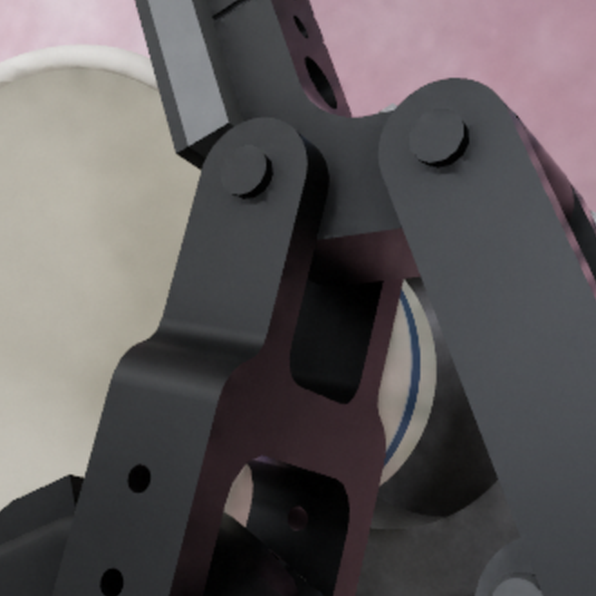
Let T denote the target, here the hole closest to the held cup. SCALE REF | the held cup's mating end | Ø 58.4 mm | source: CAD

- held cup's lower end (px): [306, 370]
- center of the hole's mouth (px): [377, 365]
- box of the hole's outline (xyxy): [238, 209, 539, 528]
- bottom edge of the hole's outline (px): [362, 526]
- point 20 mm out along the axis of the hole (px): [333, 360]
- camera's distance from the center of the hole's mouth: 21.6 cm
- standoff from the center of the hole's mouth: 2.4 mm
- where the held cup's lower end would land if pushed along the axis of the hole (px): [311, 371]
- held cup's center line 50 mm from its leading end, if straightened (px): [165, 356]
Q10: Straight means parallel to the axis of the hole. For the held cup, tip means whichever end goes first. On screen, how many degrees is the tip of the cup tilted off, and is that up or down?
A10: 2°, down
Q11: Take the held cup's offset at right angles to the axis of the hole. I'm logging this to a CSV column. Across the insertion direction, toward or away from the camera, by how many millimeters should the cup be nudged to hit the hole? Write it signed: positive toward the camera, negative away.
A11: 13.4
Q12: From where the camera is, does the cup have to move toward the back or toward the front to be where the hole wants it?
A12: front
